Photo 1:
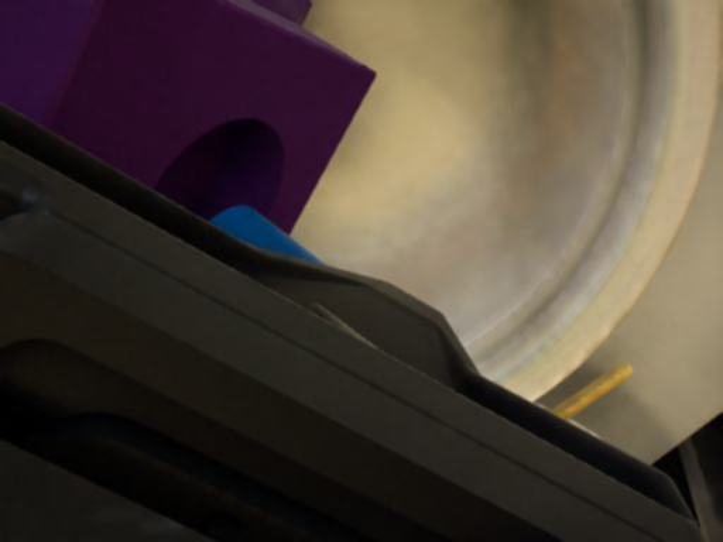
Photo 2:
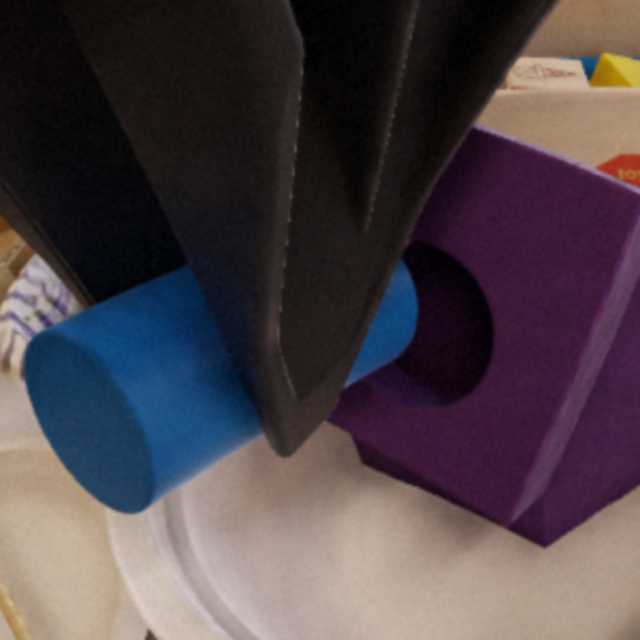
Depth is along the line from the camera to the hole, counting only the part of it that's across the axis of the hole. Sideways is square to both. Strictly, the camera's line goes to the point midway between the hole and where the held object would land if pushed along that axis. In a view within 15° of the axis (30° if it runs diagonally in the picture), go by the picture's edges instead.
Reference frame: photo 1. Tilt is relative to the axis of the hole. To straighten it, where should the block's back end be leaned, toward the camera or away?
It should be leaned toward the camera.
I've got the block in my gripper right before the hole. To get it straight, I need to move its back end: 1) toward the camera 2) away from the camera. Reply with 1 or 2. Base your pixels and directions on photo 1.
1
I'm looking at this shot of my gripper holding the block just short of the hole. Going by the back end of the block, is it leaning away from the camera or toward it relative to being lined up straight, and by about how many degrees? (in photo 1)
Away from the camera, 13°
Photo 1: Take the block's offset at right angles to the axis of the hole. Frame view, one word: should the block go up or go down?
up
